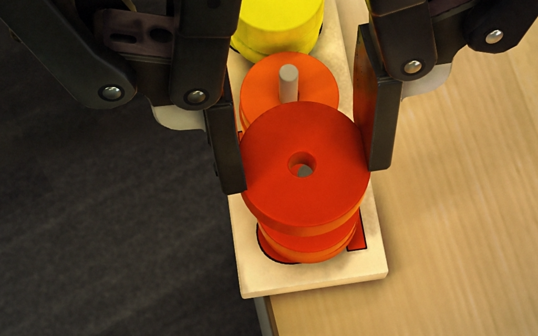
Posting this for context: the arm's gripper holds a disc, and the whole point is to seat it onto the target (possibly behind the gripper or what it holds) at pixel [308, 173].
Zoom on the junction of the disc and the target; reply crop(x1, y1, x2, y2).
crop(230, 100, 420, 290)
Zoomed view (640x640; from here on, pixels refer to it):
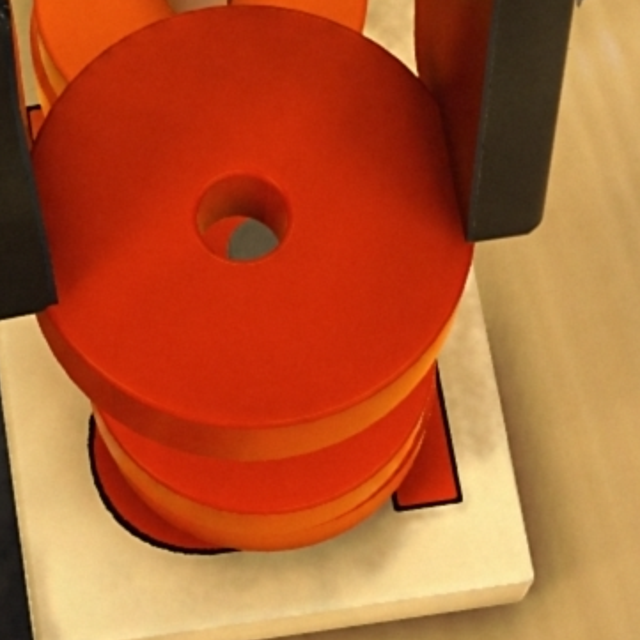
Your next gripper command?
Shift the disc 2 mm to the right and 9 mm away from the viewer. Then guide it straight on.
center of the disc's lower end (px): (244, 251)
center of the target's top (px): (263, 248)
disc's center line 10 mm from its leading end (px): (248, 209)
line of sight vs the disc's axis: 20°
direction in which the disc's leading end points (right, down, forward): [0.01, 0.35, 0.94]
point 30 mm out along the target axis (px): (275, 131)
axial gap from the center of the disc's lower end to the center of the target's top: 25 mm
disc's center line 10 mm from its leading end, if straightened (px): (247, 211)
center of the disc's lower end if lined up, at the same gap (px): (272, 154)
